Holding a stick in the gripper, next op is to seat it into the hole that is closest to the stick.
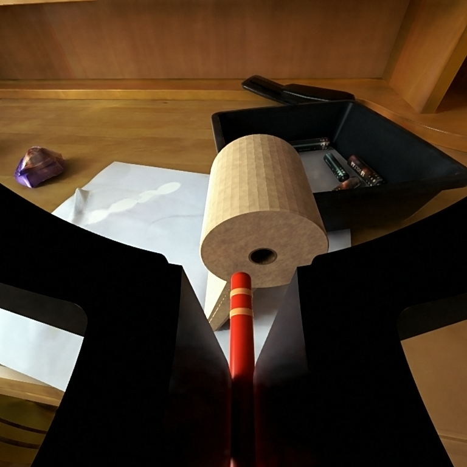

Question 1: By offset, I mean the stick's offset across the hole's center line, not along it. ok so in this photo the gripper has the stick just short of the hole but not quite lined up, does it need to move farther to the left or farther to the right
farther to the right
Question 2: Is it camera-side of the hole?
No.
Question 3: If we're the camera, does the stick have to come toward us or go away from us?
toward us
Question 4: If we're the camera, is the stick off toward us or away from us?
away from us
